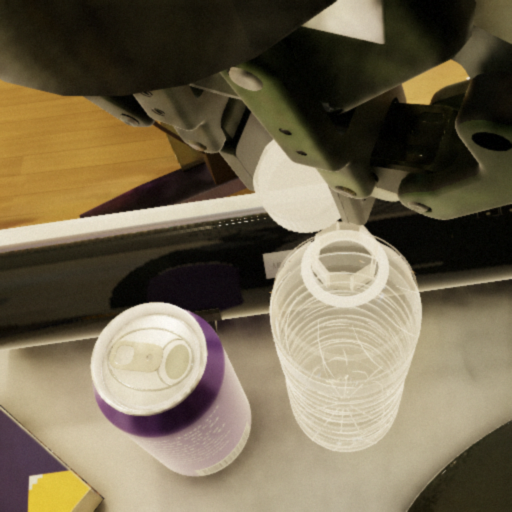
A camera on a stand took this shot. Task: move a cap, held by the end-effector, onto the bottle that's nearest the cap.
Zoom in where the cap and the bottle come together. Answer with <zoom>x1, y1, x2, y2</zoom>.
<zoom>210, 140, 410, 340</zoom>
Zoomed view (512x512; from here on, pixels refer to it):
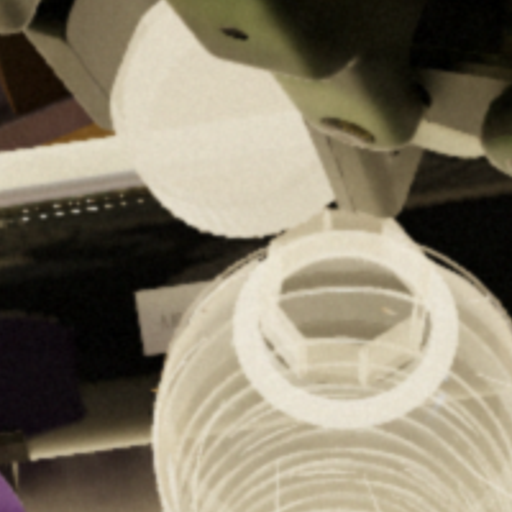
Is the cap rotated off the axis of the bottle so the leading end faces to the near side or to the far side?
Far side
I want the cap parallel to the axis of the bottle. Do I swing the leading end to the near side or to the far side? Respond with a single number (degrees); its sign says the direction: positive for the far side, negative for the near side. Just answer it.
-18
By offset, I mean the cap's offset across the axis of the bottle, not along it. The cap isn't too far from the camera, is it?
Yes, it is.
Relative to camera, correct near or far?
Near
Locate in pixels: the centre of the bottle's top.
(345,280)
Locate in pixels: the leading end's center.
(249,123)
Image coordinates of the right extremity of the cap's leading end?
(369,111)
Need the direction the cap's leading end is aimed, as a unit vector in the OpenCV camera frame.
[0.26, 0.21, 0.94]
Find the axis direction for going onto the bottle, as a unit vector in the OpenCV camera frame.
[0.12, 0.50, 0.86]
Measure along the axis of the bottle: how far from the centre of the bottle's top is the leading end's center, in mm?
30.1 mm
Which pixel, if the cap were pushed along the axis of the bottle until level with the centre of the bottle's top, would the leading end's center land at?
(260,252)
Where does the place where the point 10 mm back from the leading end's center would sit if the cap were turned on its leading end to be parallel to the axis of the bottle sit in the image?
(245,72)
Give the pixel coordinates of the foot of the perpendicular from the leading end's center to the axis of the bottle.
(346,152)
